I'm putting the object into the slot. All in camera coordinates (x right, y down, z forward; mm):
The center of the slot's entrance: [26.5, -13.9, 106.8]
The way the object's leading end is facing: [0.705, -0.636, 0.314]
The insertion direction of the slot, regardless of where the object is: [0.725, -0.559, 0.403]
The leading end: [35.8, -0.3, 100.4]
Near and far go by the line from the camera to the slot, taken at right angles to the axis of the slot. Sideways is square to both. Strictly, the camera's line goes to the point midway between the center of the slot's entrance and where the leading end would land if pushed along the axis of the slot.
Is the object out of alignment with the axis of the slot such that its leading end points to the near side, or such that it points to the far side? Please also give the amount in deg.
Near side, 6 degrees

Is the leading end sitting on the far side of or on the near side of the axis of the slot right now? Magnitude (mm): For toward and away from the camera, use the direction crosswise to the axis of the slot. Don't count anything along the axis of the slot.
Near side, 3 mm

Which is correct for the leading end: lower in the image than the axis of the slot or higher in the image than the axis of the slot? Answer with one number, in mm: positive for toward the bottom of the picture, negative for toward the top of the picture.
17

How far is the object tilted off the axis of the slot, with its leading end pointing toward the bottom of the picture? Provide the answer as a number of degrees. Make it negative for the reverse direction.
-3
